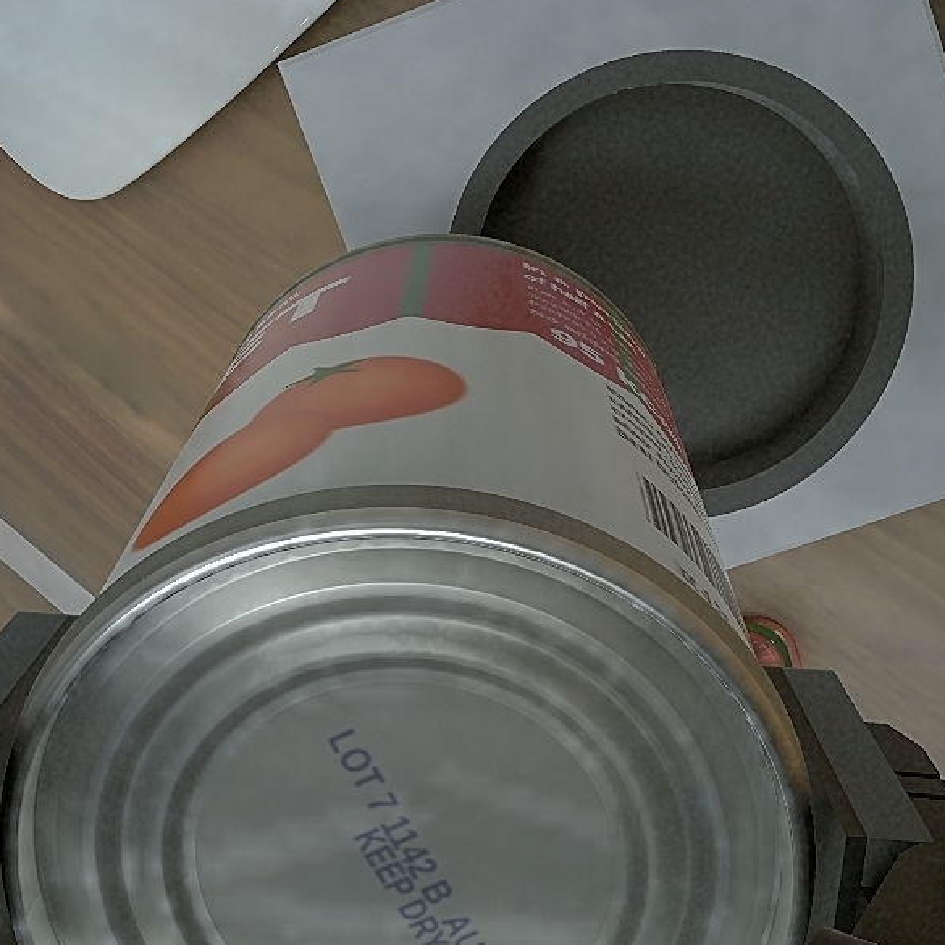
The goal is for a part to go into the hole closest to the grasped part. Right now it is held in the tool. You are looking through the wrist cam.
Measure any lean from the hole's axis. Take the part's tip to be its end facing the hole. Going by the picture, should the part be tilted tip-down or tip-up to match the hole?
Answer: tip-down

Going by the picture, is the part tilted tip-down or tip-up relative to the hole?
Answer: tip-up

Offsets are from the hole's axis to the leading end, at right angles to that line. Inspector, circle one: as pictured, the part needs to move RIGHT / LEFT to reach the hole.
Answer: Right

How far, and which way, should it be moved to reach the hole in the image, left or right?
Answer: 36.8 mm right

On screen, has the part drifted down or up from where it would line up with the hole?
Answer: Down
